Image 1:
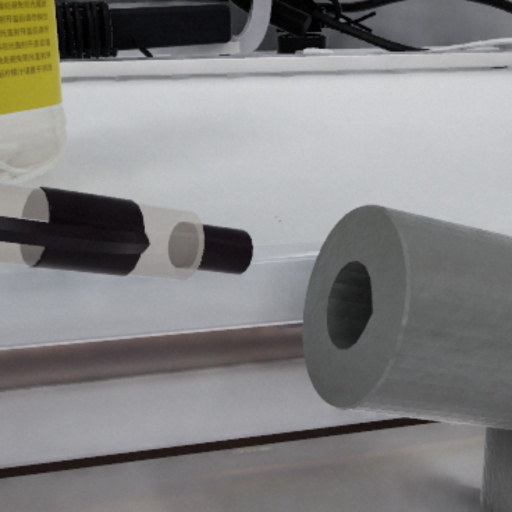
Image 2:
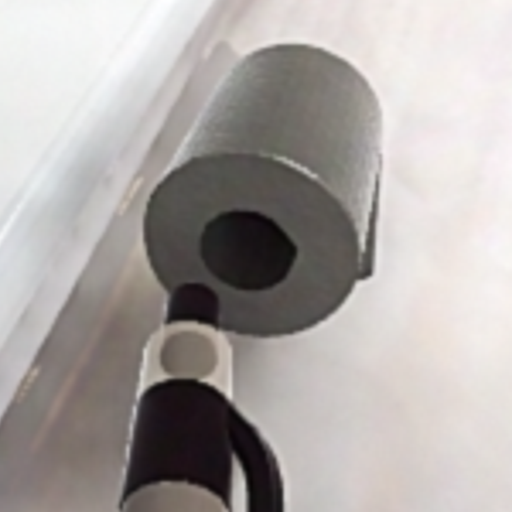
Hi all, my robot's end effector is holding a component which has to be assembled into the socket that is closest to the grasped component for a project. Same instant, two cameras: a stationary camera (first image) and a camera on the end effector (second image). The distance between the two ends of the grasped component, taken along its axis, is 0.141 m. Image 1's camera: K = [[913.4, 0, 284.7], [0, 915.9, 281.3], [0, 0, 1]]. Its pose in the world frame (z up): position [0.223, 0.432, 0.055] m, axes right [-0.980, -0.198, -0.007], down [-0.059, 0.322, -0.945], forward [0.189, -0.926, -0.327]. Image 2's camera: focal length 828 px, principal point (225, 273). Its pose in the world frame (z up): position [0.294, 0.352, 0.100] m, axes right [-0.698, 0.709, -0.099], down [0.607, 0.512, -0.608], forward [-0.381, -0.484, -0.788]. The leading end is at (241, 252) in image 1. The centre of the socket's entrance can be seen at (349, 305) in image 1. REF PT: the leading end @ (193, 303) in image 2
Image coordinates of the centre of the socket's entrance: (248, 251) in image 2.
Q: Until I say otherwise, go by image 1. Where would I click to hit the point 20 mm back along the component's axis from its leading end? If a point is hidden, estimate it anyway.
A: (126, 238)
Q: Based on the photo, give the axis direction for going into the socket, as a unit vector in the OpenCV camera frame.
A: [0.89, 0.16, 0.42]
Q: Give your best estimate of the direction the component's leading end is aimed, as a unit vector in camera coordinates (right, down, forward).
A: [0.81, 0.08, 0.59]
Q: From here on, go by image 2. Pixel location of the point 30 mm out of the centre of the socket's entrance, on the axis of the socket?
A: (198, 385)
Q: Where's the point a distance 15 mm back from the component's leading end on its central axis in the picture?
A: (186, 382)
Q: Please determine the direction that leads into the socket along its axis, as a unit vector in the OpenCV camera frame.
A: [0.23, -0.57, 0.79]
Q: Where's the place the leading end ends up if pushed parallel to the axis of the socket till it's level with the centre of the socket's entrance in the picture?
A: (227, 224)
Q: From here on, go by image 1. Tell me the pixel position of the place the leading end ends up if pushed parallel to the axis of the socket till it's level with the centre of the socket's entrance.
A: (349, 273)
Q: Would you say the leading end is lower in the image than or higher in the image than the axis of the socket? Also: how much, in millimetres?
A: 5 mm higher
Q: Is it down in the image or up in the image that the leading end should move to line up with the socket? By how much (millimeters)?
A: 5 mm down
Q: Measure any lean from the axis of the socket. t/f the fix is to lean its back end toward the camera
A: false
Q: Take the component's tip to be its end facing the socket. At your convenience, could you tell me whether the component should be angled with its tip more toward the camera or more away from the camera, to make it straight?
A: Toward
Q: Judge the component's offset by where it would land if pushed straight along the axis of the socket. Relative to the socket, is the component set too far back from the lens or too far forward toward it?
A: Too far back from the lens, 2 mm.
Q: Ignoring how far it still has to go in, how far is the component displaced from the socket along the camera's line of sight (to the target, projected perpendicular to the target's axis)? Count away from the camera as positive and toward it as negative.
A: +2 mm
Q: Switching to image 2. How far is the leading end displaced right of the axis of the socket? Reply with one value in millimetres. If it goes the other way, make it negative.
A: -5
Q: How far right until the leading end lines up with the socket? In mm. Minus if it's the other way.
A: +5
